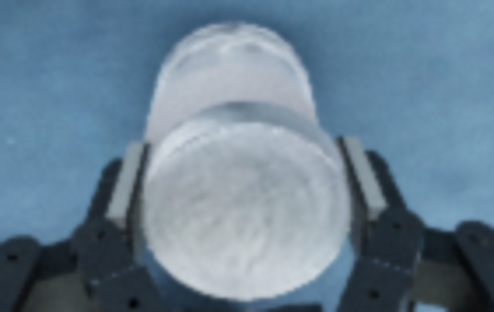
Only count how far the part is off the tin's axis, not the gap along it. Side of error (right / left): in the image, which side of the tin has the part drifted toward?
Right
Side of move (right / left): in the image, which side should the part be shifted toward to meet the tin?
Left
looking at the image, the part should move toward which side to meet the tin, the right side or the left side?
the left side
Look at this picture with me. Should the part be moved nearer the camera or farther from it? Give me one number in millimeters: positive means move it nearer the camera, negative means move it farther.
+3.5 mm
